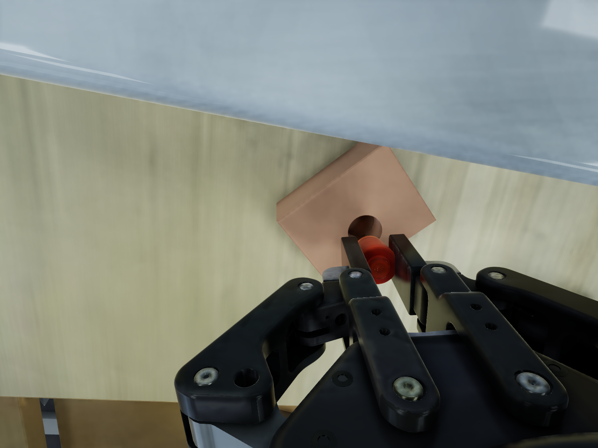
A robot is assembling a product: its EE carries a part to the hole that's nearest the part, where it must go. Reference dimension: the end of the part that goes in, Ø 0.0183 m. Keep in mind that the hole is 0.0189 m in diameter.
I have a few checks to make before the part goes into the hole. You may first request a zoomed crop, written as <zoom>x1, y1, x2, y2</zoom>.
<zoom>310, 190, 420, 300</zoom>
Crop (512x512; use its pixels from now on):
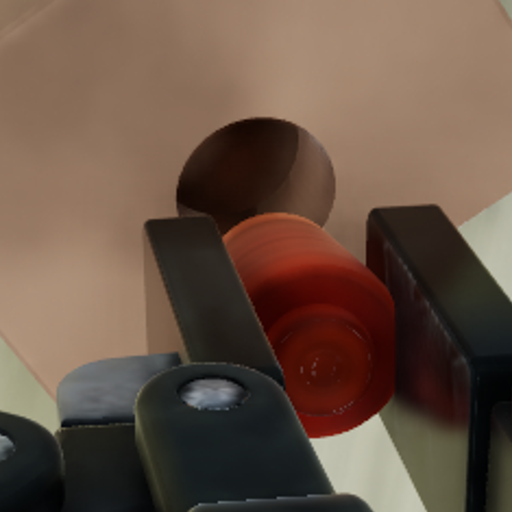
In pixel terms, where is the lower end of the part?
[274, 278]
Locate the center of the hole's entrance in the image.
[256, 193]
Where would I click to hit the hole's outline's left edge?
[176, 195]
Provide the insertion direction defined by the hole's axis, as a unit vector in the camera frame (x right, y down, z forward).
[-0.06, -0.34, 0.94]
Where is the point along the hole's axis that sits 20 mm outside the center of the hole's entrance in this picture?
[300, 261]
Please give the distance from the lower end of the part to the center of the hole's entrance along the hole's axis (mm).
10.7 mm
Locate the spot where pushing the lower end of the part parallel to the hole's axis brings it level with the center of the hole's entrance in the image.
[252, 241]
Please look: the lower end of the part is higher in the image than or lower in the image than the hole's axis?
Lower
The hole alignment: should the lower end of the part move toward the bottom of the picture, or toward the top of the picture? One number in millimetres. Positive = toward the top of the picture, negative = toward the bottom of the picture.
6.2
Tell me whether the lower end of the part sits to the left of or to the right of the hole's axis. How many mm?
Left, 0.1 mm
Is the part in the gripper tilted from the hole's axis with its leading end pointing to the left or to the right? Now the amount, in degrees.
Right, 5 deg
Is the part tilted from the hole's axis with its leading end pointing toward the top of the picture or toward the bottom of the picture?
Down
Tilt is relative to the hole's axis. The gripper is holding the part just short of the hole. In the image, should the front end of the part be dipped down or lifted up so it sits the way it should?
up
